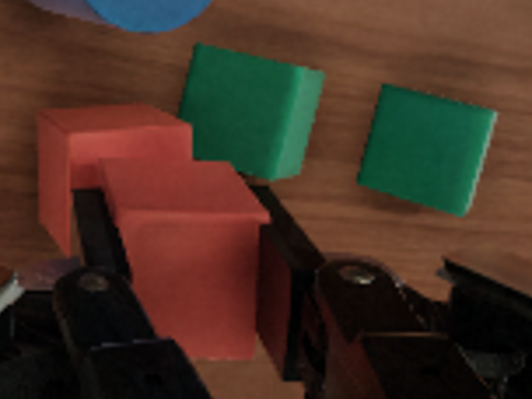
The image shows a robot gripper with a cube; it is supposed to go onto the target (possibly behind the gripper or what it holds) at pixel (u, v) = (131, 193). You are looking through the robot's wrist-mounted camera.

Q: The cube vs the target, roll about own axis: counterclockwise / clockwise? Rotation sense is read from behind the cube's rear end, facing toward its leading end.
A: Clockwise

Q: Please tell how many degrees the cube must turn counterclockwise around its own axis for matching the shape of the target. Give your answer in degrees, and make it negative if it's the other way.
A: 4

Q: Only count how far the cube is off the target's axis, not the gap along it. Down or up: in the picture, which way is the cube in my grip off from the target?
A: down

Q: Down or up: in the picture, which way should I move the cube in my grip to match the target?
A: up

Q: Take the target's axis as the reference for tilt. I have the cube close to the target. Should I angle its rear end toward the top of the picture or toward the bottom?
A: Top

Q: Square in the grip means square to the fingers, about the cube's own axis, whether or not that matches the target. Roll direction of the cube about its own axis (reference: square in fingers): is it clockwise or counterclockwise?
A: Clockwise

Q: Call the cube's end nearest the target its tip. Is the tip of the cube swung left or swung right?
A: It's swung right.

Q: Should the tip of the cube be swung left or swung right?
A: It should be swung left.

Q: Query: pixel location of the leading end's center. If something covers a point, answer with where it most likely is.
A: (157, 222)

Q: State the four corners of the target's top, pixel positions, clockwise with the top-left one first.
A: (66, 132), (193, 123), (193, 250), (69, 263)

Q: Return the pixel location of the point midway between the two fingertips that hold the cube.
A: (166, 228)

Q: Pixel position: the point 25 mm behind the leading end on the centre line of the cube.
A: (180, 275)

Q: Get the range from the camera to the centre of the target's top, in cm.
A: 18.7 cm

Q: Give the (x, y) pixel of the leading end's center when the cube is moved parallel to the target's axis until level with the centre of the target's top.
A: (148, 214)

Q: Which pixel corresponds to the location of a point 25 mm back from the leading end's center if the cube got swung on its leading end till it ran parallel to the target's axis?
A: (206, 263)
